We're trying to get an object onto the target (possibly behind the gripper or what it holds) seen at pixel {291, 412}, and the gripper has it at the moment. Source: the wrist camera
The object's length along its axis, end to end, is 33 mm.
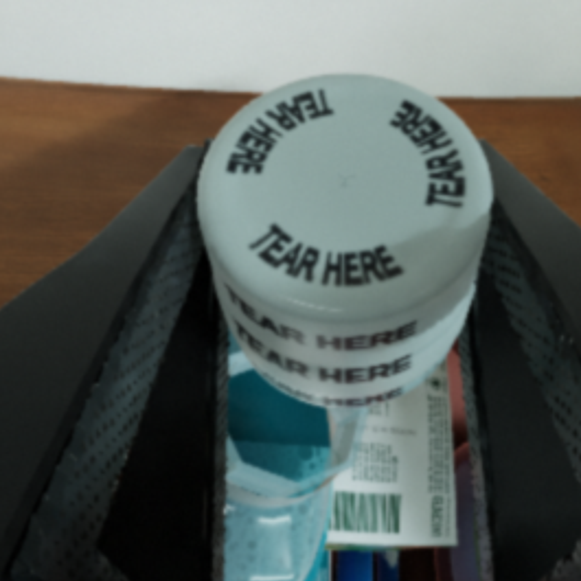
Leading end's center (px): (346, 303)
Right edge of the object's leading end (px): (459, 298)
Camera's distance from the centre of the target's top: 12.1 cm
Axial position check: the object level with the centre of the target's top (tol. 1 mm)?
No
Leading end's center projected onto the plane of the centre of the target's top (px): (294, 354)
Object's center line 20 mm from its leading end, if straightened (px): (408, 238)
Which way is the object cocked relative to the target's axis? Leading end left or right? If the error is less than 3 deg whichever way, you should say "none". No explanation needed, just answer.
Right
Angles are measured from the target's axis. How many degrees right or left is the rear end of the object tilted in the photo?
22° left.
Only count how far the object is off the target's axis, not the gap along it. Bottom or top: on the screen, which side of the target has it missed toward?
top
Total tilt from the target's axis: 22 deg
